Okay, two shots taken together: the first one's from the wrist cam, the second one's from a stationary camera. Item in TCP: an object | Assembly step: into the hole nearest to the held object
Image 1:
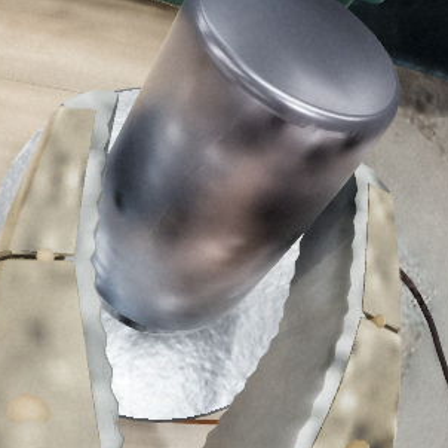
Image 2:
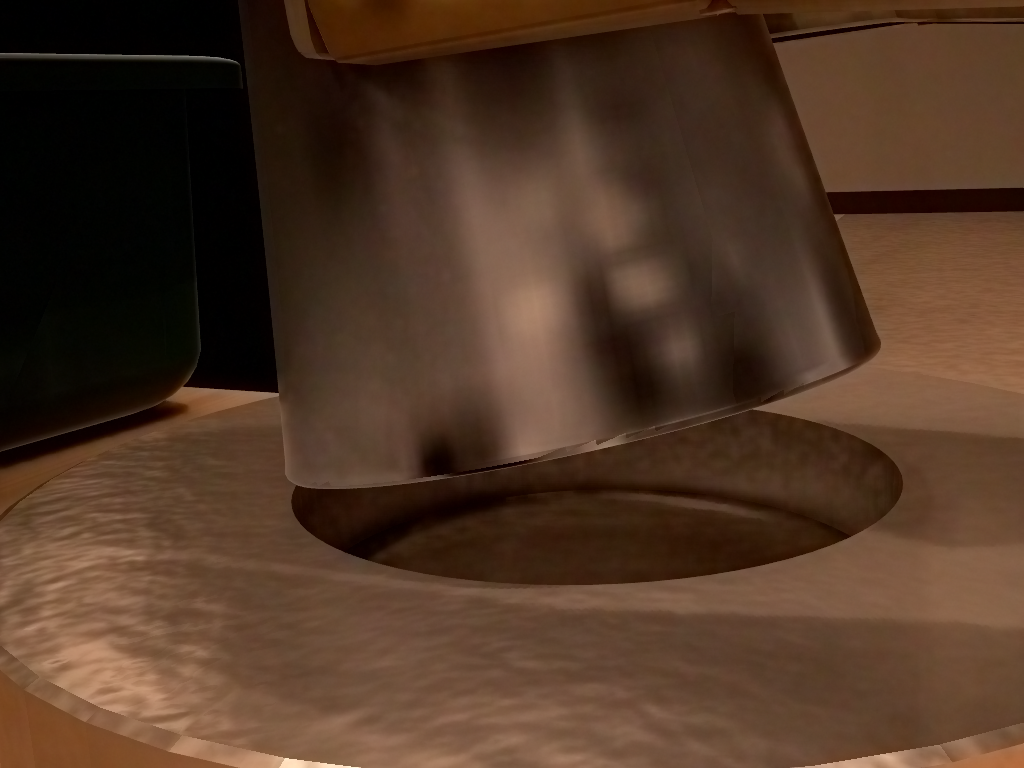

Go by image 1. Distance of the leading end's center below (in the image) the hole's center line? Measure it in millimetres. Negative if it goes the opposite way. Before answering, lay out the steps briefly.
Leading end at [172, 237], hole at [169, 243]
Gap along the axis ≈ 8.4 mm
Pushed straight in, it lands at [167, 240]
Its miss has a component of 2.6 px up in the image
Scale that way ≈ 2.37 px/mm
Offset = 2.6 / 2.37 = 1.1 mm
So: -1.1

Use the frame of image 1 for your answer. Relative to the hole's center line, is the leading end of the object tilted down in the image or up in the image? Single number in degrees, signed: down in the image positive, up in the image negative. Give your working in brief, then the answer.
Leading end at [172, 237]
50 mm back along its center line: [217, 171]
If it were straight, that would be at [208, 204]
The difference has a component of 34.4 px up in the image
At about 3.37 px/mm, that's 34.4 / 3.37 = 10.2 mm
Its tail end leans asin(10.2 / 50) = 12° that way, so its leading end points down in the image
So: 12

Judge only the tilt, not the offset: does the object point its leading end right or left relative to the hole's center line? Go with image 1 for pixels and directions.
left
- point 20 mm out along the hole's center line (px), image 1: [180, 234]
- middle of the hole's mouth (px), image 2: [591, 471]
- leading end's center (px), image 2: [579, 408]
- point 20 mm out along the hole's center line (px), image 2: [585, 317]
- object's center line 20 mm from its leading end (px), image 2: [545, 254]
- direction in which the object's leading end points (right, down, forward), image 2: [0.22, 0.97, 0.08]
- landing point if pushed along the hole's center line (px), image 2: [582, 472]
